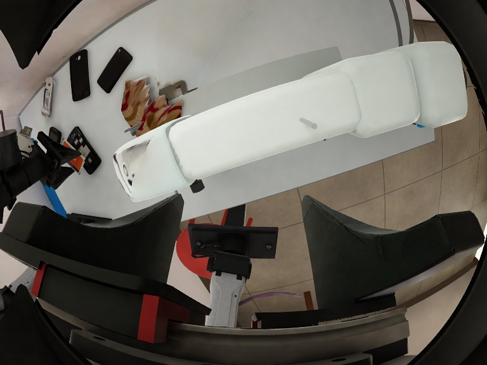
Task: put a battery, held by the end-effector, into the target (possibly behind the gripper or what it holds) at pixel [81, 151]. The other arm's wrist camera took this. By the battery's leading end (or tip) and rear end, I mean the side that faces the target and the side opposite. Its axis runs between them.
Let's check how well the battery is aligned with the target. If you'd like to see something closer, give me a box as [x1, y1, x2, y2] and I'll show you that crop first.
[30, 110, 130, 210]
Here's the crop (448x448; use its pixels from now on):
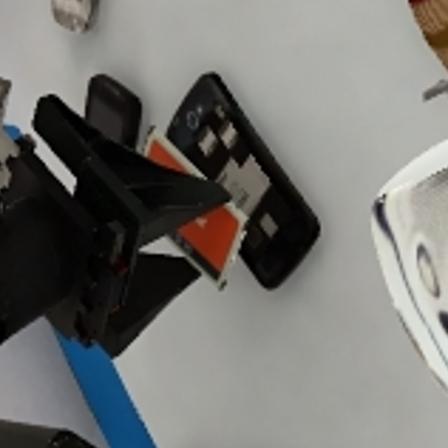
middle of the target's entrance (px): [232, 185]
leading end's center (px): [187, 207]
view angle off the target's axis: 47.6°
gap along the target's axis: 45 mm
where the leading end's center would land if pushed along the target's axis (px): [237, 185]
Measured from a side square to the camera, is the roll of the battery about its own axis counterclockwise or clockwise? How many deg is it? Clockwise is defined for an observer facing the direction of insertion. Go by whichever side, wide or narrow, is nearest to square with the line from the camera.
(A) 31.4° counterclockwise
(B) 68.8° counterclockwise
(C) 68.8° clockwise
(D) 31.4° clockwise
A
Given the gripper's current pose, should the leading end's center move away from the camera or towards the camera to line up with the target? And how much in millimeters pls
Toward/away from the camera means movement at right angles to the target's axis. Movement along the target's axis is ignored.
Can't tell exactly from this view: probably between 3 mm away and 14 mm away. I'd look again from closer, or from another side.
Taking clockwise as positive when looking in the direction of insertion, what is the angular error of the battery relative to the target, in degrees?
-10.8°
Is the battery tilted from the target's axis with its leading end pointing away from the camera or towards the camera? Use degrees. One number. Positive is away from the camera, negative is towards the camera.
+2.2
